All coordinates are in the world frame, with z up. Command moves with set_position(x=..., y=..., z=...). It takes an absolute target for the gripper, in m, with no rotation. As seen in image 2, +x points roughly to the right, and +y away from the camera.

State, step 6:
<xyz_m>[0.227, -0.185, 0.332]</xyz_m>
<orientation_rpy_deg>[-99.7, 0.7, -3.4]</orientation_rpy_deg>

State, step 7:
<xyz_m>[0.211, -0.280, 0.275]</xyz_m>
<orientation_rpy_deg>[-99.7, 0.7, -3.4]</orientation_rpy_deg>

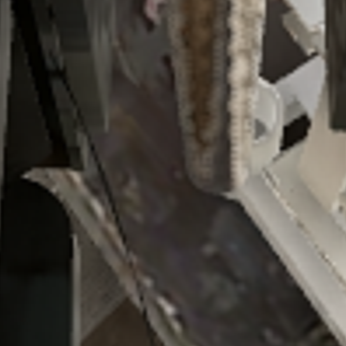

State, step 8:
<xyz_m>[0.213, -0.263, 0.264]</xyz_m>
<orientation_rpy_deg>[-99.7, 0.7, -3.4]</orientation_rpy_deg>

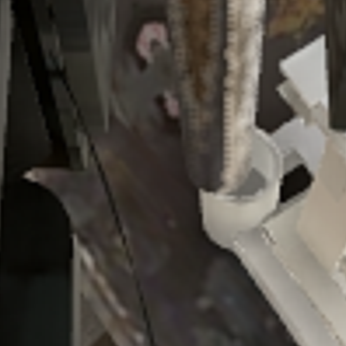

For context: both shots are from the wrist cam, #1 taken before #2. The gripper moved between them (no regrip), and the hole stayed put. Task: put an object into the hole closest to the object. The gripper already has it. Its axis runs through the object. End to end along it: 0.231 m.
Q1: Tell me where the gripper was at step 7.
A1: [0.211, -0.280, 0.275]
